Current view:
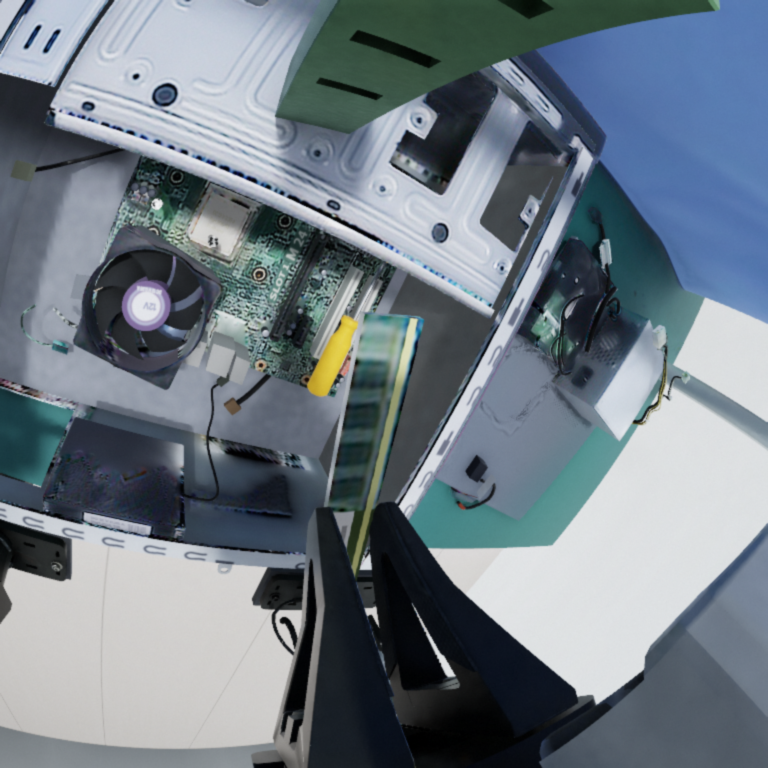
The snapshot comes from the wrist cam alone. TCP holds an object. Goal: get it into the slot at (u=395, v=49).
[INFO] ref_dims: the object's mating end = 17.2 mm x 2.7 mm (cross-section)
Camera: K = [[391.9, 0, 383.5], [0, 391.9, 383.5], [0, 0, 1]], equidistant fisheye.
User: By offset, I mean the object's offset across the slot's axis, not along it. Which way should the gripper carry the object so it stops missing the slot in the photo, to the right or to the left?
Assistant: It should carry it to the left.

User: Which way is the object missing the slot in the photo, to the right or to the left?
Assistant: It's missing it to the right.

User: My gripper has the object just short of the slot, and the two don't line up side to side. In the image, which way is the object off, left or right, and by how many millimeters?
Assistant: Right, 15 mm

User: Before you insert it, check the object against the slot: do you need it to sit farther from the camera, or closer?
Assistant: Closer

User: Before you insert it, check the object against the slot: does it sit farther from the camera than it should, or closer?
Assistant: Farther
